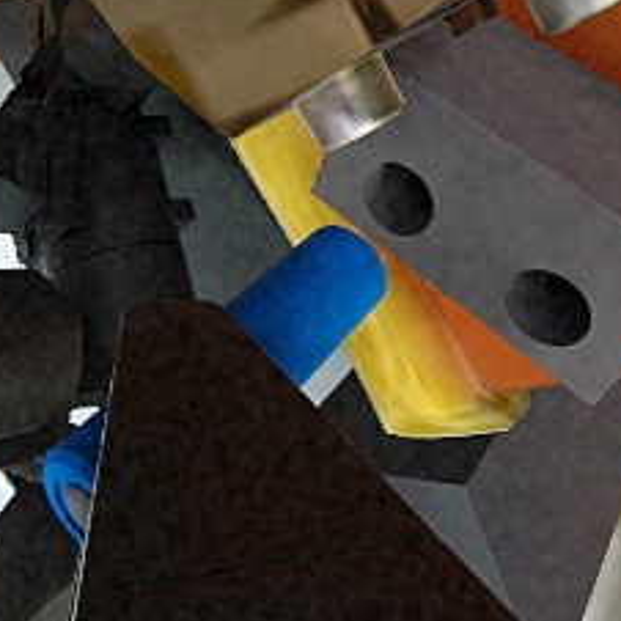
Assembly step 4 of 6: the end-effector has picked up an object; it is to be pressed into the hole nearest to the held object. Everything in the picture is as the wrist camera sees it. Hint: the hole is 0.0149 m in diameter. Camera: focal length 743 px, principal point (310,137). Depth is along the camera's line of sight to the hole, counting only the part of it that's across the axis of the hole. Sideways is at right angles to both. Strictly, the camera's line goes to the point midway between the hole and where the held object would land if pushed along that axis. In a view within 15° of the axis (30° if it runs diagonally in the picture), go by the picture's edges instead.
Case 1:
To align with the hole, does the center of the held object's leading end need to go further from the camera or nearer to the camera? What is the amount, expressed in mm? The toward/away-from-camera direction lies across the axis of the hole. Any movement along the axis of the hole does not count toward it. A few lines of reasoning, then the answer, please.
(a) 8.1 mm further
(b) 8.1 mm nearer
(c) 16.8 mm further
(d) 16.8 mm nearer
Leading end at (348,265), hole at (396,199)
Gap along the axis ≈ 28.6 mm
Pushed straight in, it lands at (433,188)
Its miss has a component of 35.3 px nearer to the camera
Scale that way ≈ 4.34 px/mm
Offset = 35.3 / 4.34 = 8.1 mm
Answer: a
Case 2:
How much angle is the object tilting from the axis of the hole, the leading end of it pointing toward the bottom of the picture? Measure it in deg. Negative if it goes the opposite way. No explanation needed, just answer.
-1
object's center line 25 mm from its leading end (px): (243,364)
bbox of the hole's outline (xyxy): [362, 162, 433, 236]
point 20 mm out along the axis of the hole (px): (338,249)
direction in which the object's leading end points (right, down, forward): [0.56, -0.37, 0.74]
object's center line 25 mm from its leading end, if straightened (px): (240,361)
